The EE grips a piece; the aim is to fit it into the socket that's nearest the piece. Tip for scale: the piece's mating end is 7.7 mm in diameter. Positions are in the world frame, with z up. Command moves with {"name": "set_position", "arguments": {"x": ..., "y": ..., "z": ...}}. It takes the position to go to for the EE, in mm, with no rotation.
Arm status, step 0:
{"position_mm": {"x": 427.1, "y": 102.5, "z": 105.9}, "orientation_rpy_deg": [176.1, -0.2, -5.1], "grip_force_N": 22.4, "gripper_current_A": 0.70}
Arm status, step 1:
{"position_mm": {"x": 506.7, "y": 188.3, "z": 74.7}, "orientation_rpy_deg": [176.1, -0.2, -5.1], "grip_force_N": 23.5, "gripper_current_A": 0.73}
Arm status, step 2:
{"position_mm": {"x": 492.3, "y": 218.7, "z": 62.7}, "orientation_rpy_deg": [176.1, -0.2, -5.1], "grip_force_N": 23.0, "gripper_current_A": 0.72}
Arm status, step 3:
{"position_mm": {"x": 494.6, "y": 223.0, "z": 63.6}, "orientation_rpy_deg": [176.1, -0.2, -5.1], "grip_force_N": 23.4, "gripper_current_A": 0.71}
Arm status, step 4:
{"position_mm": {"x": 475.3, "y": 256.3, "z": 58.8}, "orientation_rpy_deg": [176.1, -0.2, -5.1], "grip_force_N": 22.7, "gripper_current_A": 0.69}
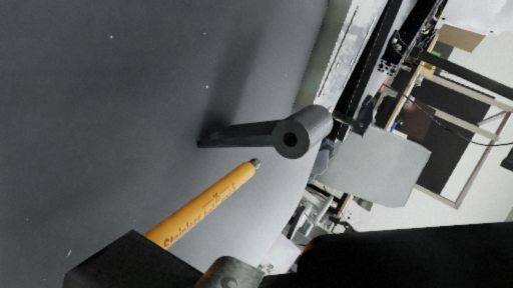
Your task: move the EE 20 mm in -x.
{"name": "set_position", "arguments": {"x": 455.3, "y": 256.3, "z": 58.8}}
